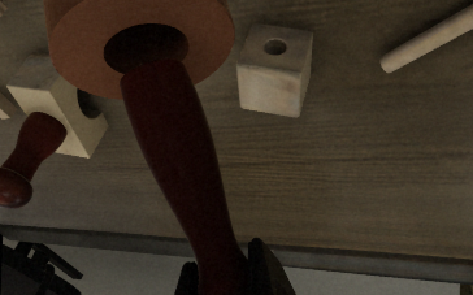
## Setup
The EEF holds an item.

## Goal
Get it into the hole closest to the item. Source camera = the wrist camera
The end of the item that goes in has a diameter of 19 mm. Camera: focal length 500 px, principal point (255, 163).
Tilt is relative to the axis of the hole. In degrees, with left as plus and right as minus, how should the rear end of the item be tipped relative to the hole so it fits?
+8°
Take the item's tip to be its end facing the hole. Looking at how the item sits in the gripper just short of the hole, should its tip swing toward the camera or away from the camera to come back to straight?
Its tip should swing 13° away from the camera.
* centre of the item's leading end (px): (151, 73)
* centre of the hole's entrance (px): (147, 51)
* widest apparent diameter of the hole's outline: 86 px
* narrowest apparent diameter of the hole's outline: 52 px
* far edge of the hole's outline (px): (152, 75)
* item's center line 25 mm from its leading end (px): (182, 161)
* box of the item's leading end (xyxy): [118, 56, 183, 88]
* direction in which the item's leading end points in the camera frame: [-0.35, -0.93, 0.13]
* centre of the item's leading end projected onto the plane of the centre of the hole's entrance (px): (147, 52)
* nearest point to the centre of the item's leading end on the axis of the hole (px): (151, 72)
